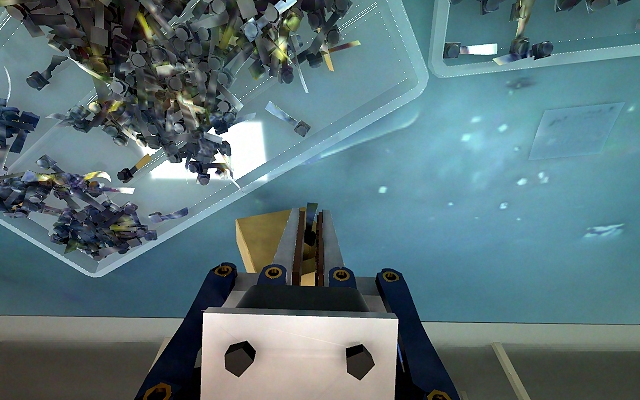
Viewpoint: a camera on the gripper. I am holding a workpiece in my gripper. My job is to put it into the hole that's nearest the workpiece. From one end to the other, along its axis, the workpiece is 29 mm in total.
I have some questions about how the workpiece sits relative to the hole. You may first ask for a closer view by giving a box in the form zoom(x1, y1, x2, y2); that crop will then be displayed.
zoom(240, 190, 340, 290)
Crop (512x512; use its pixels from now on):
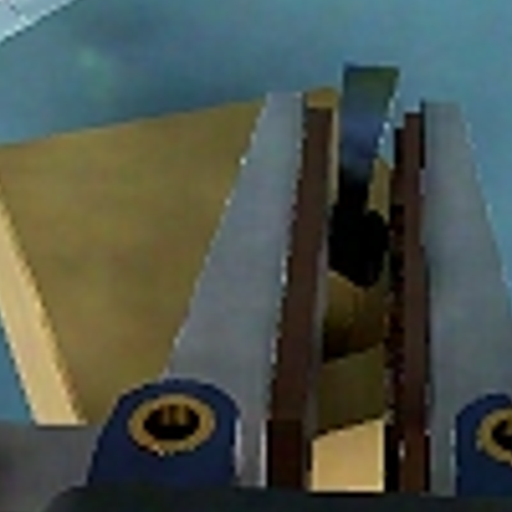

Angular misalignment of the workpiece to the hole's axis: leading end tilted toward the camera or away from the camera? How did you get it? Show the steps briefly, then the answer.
If it were straight, the workpiece would be seen about 47° from end-on
It's seen about 50° from end-on
Its back end leans 50 - 47 = 3° away from the camera, so its leading end points toward the camera
=> Toward

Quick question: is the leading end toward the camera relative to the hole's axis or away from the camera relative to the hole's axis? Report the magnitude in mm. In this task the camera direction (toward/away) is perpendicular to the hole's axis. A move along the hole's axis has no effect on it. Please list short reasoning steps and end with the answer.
Leading end at [354, 266], hole at [333, 316]
Gap along the axis ≈ 9.5 mm
Pushed straight in, it lands at [345, 323]
Its miss has a component of 5.6 px toward the camera
Scale that way ≈ 5.97 px/mm
Offset = 5.6 / 5.97 = 0.9 mm
=> Toward, 0.9 mm

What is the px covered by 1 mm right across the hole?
8.3

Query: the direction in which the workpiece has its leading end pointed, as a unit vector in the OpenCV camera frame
[-0.15, 0.84, 0.52]
